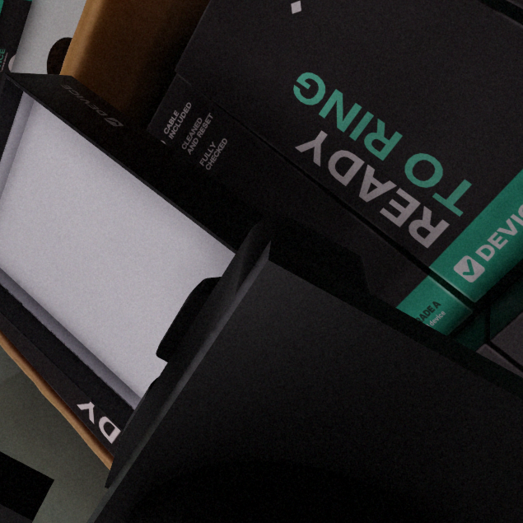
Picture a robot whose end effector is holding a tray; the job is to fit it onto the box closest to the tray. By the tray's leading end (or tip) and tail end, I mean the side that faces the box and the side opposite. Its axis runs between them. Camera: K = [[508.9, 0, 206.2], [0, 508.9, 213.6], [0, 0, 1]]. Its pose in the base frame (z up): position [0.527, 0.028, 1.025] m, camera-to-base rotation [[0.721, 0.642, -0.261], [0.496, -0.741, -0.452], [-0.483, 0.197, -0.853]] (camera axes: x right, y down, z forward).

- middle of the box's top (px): [256, 251]
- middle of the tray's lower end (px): [183, 284]
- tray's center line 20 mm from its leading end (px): [159, 300]
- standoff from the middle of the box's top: 72.0 mm
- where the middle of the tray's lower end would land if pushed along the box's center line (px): [249, 244]
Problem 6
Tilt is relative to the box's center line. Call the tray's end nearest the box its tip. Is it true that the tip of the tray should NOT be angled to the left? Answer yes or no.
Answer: yes
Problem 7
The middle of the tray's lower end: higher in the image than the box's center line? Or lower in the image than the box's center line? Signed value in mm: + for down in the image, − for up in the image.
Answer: -3.3
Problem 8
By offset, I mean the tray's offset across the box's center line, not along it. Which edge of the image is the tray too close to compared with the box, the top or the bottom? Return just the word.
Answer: top
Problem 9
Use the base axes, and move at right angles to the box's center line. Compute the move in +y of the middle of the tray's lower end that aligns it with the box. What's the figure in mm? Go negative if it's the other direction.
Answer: -0.2
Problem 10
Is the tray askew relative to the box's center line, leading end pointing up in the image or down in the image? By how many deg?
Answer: 0°
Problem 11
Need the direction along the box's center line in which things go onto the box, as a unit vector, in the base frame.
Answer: [0.00, 0.00, -1.00]
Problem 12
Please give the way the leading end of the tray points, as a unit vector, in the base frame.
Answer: [-0.02, -0.01, -1.00]
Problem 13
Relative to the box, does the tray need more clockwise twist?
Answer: Yes.
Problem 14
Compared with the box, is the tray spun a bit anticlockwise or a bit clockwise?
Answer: anticlockwise
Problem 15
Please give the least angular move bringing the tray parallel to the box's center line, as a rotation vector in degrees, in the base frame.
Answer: [1, -1, 0]
